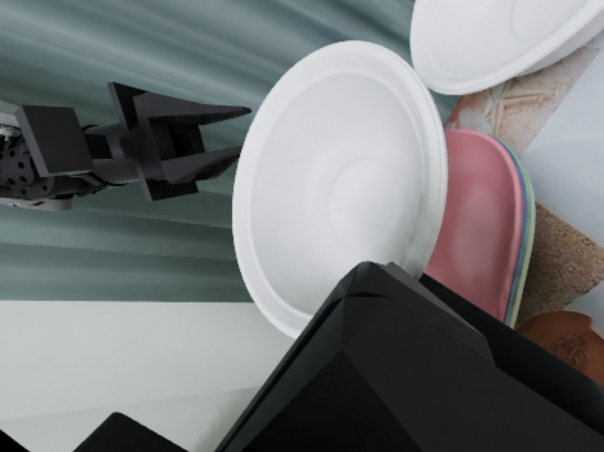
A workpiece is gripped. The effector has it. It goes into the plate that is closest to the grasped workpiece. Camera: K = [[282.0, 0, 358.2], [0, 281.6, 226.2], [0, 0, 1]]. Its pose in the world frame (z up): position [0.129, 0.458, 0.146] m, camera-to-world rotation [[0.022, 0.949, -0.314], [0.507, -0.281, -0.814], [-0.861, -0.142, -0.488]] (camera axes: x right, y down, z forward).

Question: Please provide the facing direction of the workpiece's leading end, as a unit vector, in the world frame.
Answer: [-0.16, -0.32, -0.93]

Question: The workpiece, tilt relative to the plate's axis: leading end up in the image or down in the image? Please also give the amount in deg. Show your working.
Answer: Leading end at [361, 205]
30 mm back along its center line: [324, 197]
If it were straight, that would be at [313, 195]
The difference has a component of 1.6 px down in the image
At about 1.92 px/mm, that's 1.6 / 1.92 = 0.8 mm
Its back end leans asin(0.8 / 30) = 2° that way, so its leading end points up in the image
Final answer: 2° up

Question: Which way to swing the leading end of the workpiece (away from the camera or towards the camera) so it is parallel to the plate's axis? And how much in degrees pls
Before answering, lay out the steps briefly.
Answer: If it were straight, the workpiece would be seen about 61° from end-on
It's seen about 40° from end-on
Its back end leans 61 - 40 = 21° towards the camera, so its leading end points away from the camera
Final answer: 21° towards

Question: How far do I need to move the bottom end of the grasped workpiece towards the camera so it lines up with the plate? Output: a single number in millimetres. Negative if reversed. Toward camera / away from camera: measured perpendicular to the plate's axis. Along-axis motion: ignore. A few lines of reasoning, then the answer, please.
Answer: Leading end at [361, 205], plate at [398, 250]
Gap along the axis ≈ 28.8 mm
Pushed straight in, it lands at [400, 213]
Its miss has a component of 5.0 px away from the camera
Scale that way ≈ 0.97 px/mm
Offset = 5.0 / 0.97 = 5.2 mm
Final answer: 5.2

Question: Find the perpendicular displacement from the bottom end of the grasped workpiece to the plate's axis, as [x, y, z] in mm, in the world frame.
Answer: [23.2, -3.7, 0.0]

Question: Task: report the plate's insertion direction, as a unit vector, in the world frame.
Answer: [0.00, 0.00, -1.00]

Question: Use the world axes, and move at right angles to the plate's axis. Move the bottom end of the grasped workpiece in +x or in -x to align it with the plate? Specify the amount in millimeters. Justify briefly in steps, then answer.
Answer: Move down in the image ≈ 22.9 mm, along [0.93, -0.37, 0.00]
Move away from the camera ≈ -5.1 mm, along [-0.37, -0.93, 0.00]
x: 22.9 × 0.93 + -5.1 × -0.37 = 23.2 mm
Final answer: 23.2 mm +x

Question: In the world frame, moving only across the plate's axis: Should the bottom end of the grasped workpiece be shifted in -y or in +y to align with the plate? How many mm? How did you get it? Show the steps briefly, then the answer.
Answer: Move down in the image ≈ 22.9 mm, along [0.93, -0.37, 0.00]
Move away from the camera ≈ -5.1 mm, along [-0.37, -0.93, 0.00]
y: 22.9 × -0.37 + -5.1 × -0.93 = -3.7 mm
Final answer: 3.7 mm -y

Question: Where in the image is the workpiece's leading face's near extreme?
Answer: [421, 211]

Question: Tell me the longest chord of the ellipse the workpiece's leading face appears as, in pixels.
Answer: 135

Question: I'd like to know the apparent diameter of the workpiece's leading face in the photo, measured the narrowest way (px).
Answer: 104

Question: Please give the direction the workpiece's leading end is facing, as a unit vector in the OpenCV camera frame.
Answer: [0.64, 0.07, 0.77]

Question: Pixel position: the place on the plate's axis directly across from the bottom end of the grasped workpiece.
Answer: [359, 245]
